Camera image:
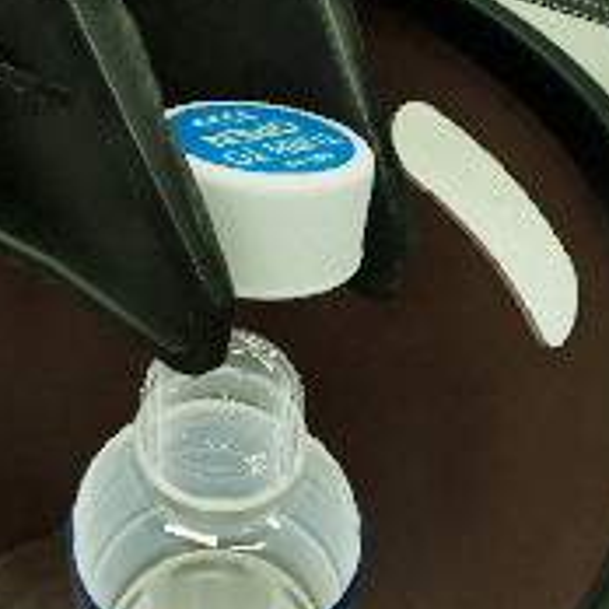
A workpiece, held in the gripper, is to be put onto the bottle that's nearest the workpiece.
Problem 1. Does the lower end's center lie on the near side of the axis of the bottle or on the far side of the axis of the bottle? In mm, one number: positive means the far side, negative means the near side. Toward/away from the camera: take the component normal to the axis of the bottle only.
-0.6

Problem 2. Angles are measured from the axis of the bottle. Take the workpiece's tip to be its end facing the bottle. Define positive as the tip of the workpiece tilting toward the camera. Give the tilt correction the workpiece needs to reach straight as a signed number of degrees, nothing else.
-17
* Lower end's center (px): (246, 240)
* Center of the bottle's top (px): (222, 383)
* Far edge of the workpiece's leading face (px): (250, 193)
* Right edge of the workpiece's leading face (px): (360, 253)
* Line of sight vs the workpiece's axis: 63°
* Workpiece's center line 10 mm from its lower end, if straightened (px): (252, 183)
